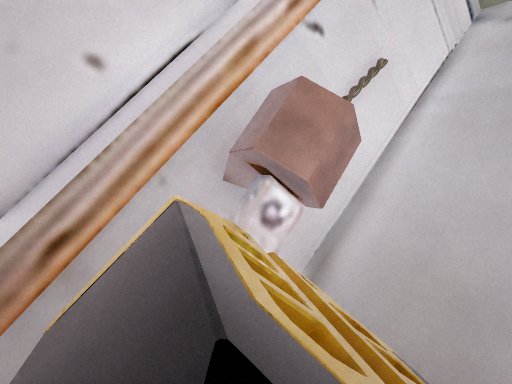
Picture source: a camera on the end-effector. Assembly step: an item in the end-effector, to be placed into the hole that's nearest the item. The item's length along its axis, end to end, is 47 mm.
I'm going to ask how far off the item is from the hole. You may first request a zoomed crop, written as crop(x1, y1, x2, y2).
crop(190, 100, 380, 290)
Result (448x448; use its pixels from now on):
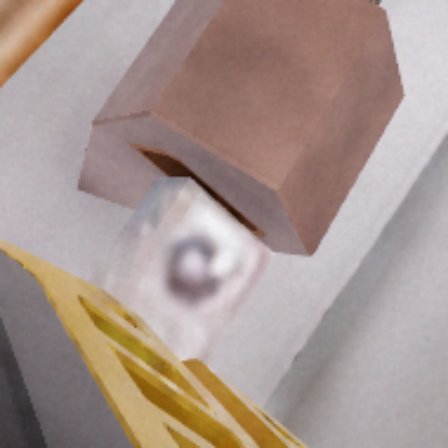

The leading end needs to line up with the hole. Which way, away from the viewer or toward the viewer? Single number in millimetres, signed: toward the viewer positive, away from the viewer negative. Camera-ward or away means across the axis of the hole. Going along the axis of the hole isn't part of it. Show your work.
Leading end at [223, 210], hole at [199, 190]
Gap along the axis ≈ 3.9 mm
Pushed straight in, it lands at [240, 183]
Its miss has a component of 27.1 px toward the viewer
Scale that way ≈ 2.54 px/mm
Offset = 27.1 / 2.54 = 10.7 mm
Answer: -10.7

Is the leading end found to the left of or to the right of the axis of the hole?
Right

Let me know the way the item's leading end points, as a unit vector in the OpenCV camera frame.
[0.54, -0.82, 0.21]
